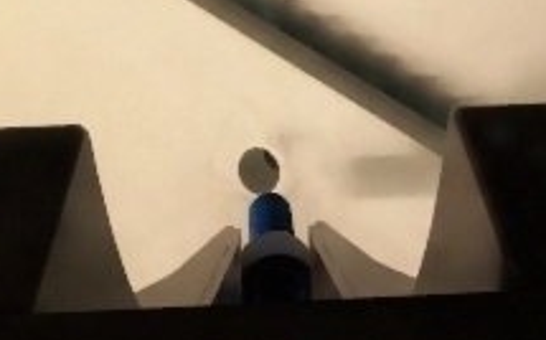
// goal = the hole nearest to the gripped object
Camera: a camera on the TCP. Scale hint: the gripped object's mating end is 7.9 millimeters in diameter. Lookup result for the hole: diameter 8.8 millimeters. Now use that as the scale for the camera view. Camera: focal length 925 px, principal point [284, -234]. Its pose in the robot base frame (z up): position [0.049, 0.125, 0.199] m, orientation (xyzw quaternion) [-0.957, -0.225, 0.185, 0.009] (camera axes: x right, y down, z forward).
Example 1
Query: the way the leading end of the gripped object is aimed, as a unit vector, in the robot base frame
[-0.39, -0.12, -0.91]

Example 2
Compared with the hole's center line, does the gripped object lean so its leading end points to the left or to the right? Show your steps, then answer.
Leading end at [269, 213]
20 mm back along its center line: [275, 268]
If it were straight, that would be at [224, 256]
The difference has a component of 47.0 px to the right
At about 5.8 px/mm, that's 47.0 / 5.8 = 8.1 mm
Its rear end leans asin(8.1 / 20) = 24° that way, so its leading end points to the left
Final answer: Left

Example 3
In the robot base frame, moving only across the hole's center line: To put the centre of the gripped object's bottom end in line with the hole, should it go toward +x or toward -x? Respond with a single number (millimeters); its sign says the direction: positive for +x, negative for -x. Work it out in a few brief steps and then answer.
Move to the right ≈ -8.0 mm, along [0.89, 0.46, 0.00]
Move toward the bottom of the picture ≈ -2.2 mm, along [0.46, -0.89, 0.00]
x: -8.0 × 0.89 + -2.2 × 0.46 = -8.1 mm
Final answer: -8.1

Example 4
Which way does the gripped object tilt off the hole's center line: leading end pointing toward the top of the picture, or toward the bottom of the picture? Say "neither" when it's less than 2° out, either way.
Up

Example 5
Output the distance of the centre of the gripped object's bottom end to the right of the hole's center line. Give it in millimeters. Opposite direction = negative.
8.0

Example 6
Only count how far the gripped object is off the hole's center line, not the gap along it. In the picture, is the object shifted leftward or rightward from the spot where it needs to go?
It's shifted rightward.

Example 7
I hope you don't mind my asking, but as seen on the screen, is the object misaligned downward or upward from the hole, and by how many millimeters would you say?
Downward, 2.2 mm

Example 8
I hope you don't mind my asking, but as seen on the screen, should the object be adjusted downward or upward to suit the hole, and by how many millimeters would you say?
Upward, 2.2 mm

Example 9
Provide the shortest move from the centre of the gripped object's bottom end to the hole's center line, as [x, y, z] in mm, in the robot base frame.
[-8.0, -1.8, 0.0]

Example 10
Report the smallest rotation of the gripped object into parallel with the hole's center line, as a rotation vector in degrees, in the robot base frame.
[7, -23, 0]

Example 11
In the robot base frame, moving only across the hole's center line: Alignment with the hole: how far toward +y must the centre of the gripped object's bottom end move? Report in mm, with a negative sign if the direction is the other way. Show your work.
Move to the right ≈ -8.0 mm, along [0.89, 0.46, 0.00]
Move toward the bottom of the picture ≈ -2.2 mm, along [0.46, -0.89, 0.00]
y: -8.0 × 0.46 + -2.2 × -0.89 = -1.7 mm
Final answer: -1.7

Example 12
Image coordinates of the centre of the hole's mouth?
[258, 171]

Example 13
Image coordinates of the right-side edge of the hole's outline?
[279, 173]

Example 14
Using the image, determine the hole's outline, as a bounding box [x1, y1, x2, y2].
[238, 148, 279, 194]

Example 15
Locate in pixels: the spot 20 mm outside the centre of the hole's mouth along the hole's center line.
[217, 205]

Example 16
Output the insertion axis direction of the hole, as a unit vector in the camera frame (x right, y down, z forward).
[0.35, 0.10, 0.93]

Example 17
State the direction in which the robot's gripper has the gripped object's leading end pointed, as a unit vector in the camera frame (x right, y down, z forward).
[-0.06, 0.03, 1.00]

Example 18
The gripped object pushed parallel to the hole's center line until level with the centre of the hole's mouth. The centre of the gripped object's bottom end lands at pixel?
[296, 187]
